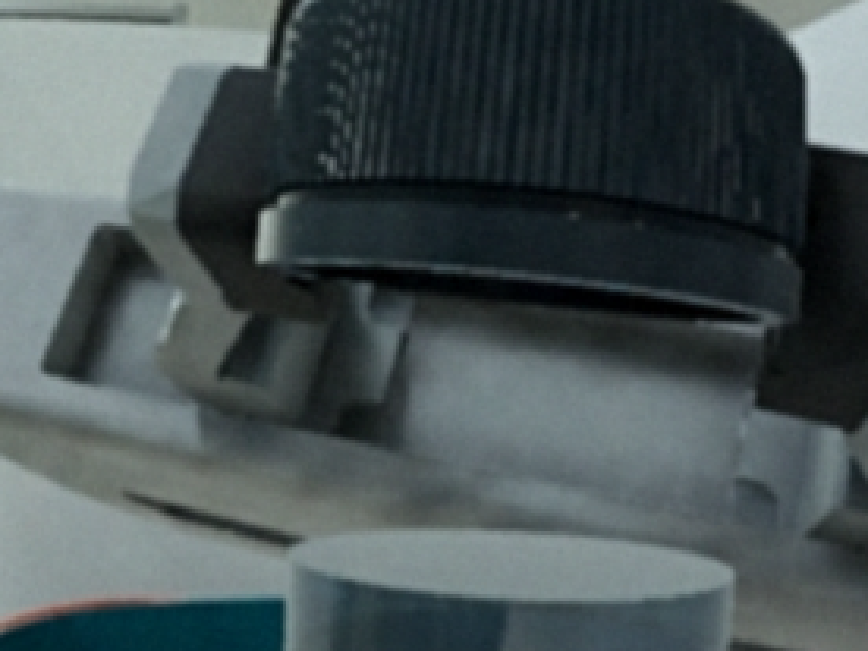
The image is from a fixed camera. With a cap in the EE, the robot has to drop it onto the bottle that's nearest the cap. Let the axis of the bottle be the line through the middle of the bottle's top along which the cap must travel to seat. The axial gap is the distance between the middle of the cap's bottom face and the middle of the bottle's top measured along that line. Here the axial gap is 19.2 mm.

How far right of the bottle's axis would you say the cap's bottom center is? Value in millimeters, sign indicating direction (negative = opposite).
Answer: 0.3
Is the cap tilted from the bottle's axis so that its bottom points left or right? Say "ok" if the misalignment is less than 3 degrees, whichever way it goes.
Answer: left
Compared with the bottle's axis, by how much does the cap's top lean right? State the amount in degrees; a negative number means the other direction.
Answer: 4
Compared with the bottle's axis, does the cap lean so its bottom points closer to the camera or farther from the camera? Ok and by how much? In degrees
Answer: 4 degrees farther
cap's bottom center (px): (526, 295)
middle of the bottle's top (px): (511, 558)
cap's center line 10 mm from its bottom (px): (539, 159)
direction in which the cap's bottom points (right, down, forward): [-0.10, 0.99, 0.11]
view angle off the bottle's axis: 82 degrees
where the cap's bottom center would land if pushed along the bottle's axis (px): (515, 559)
